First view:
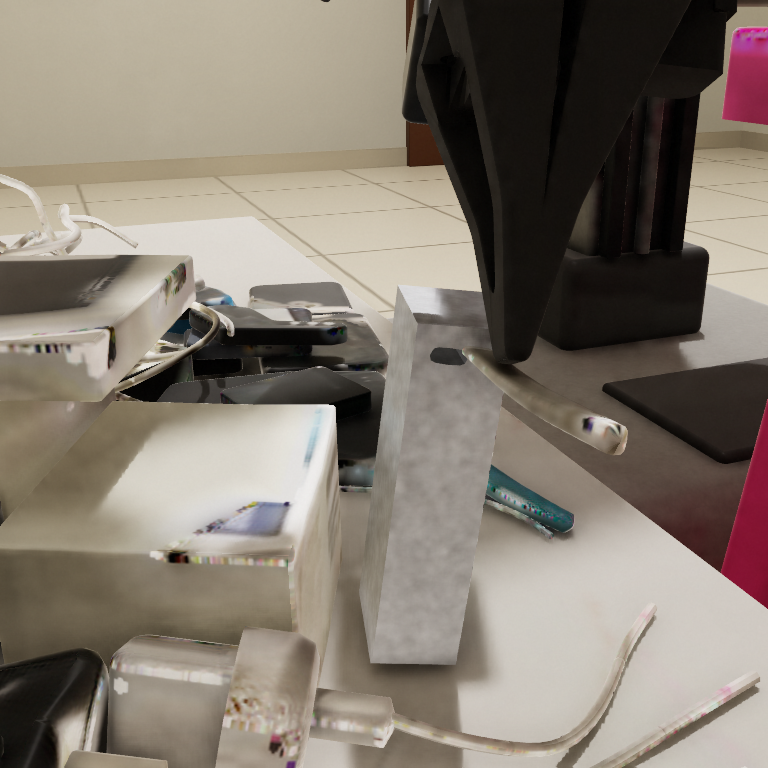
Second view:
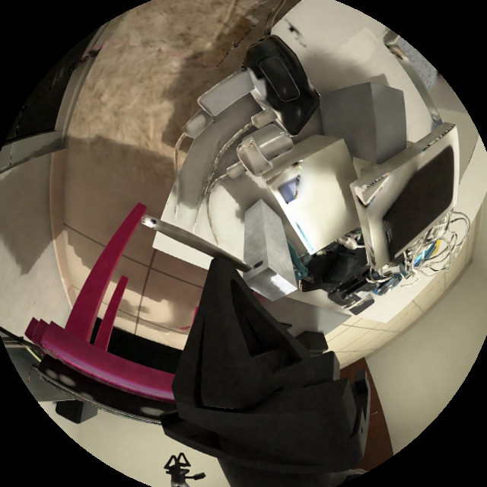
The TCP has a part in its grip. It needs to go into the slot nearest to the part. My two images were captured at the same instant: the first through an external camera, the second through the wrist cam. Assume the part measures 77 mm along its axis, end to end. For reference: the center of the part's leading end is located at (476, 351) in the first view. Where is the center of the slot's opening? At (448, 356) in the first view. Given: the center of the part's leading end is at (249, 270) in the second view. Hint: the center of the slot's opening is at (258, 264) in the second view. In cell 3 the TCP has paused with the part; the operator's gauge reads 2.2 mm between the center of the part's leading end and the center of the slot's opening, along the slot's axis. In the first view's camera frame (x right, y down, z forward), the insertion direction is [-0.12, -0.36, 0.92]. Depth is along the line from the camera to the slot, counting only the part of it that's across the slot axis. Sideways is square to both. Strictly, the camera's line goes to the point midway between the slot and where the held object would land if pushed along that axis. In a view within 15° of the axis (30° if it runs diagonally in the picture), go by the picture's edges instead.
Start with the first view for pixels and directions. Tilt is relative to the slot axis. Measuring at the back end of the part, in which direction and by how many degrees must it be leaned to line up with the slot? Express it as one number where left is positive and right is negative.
+8°

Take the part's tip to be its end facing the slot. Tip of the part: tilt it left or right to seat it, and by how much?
Right by 8°

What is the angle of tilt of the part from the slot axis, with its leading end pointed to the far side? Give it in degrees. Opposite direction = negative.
5

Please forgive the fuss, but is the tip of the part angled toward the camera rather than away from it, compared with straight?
No
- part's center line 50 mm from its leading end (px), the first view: (554, 402)
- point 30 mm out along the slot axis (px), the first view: (475, 403)
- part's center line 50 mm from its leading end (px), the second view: (184, 238)
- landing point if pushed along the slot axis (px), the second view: (251, 271)
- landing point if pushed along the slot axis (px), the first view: (474, 348)
